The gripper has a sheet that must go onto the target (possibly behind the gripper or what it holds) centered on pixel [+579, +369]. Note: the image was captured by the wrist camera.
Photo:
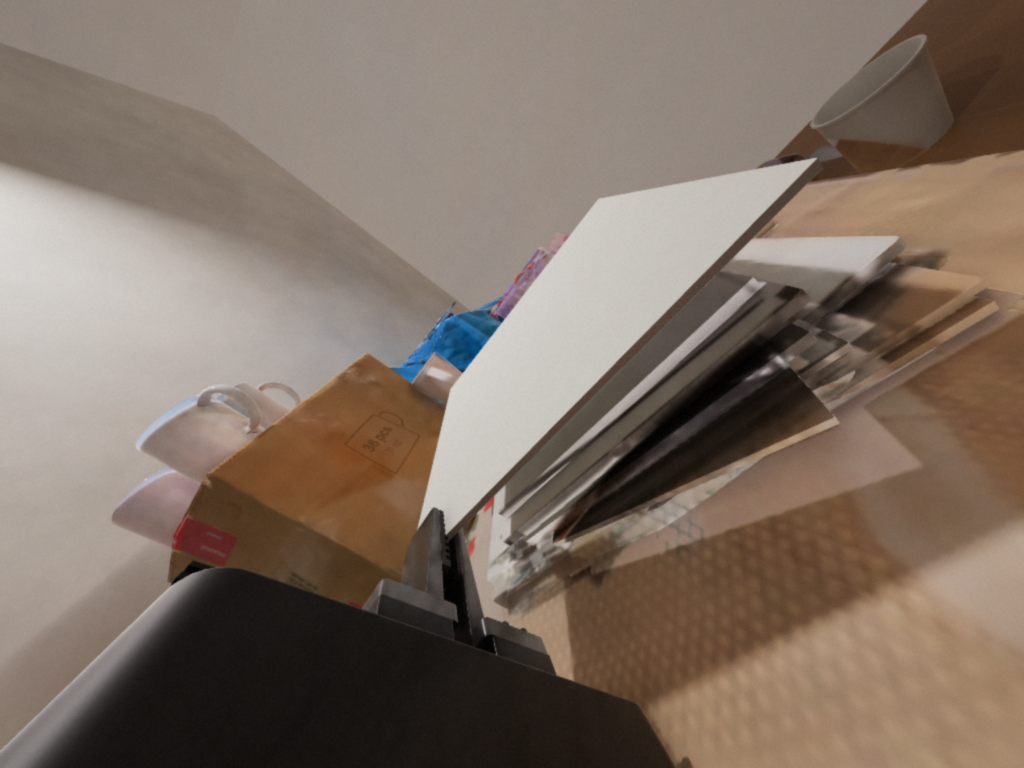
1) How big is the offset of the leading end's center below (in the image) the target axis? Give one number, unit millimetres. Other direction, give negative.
8.1

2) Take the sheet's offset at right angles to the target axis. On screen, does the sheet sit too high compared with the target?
No

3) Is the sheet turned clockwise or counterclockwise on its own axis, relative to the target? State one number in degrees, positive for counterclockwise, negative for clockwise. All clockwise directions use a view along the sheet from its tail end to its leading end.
1

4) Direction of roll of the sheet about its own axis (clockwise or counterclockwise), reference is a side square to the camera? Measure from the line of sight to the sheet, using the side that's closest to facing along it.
Clockwise

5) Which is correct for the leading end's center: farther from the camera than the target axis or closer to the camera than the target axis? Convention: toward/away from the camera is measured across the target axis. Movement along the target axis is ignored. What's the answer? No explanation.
Closer

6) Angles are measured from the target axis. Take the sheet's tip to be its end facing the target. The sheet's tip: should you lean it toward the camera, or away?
toward

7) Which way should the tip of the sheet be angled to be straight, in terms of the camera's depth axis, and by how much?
Toward the camera, 6°

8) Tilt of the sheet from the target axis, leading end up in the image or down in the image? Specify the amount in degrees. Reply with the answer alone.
1° up
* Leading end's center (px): (529, 344)
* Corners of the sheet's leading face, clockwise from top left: (601, 201), (824, 167), (412, 577), (453, 390)
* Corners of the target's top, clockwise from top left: (642, 257), (754, 276), (496, 516), (507, 407)
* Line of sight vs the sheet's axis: 72°
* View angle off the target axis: 68°
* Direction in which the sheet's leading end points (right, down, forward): [0.79, 0.52, 0.33]
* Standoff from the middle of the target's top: 58.0 mm
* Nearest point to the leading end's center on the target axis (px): (526, 327)
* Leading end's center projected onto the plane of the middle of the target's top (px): (594, 395)
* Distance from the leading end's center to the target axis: 52.4 mm
